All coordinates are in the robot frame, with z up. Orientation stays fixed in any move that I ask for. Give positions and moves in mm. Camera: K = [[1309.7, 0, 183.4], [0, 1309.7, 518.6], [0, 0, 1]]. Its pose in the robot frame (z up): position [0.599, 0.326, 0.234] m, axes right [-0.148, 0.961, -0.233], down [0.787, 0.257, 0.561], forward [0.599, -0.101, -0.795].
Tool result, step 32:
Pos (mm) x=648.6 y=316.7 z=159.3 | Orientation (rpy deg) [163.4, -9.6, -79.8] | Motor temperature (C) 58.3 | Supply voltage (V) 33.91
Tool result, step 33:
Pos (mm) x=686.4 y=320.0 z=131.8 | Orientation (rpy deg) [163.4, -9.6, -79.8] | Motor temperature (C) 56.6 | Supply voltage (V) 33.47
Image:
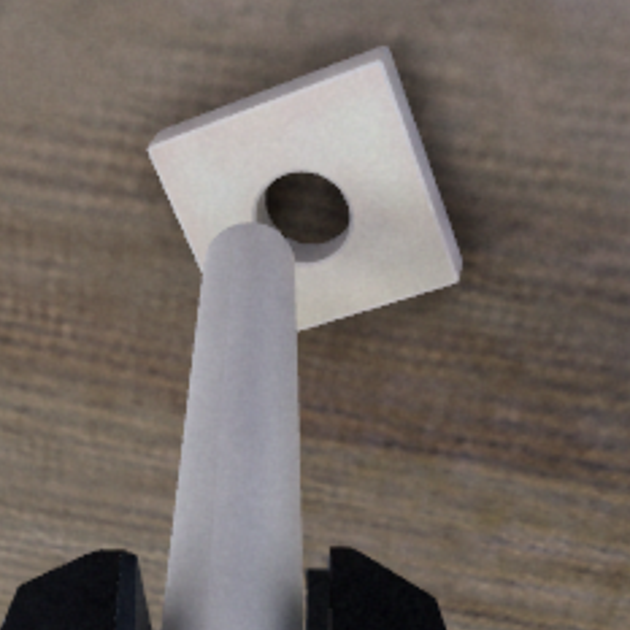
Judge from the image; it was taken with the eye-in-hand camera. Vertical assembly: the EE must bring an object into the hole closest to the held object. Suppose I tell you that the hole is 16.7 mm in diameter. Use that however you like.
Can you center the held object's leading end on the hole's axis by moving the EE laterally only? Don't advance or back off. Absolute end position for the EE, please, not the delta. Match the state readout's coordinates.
x=689.0 y=324.6 z=131.8
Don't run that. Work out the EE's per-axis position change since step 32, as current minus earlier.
x=37.8 y=3.3 z=-27.5
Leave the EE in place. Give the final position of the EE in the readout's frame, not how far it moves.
x=686.4 y=320.0 z=131.8
